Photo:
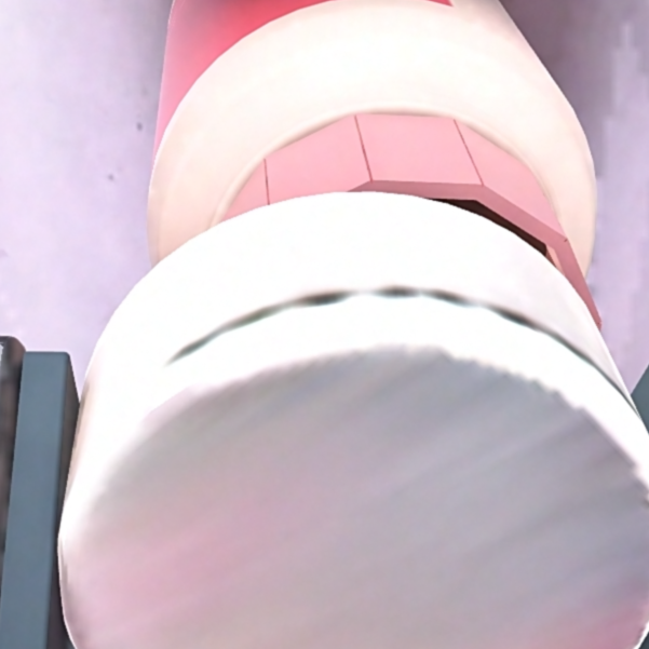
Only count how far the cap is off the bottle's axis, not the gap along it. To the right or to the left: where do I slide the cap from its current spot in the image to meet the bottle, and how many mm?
To the right, 5.8 mm
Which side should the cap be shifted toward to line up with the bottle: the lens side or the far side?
the far side
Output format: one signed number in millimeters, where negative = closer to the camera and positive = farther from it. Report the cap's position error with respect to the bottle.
-3.9
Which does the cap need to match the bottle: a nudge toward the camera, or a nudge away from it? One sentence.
It needs a nudge away from the camera.
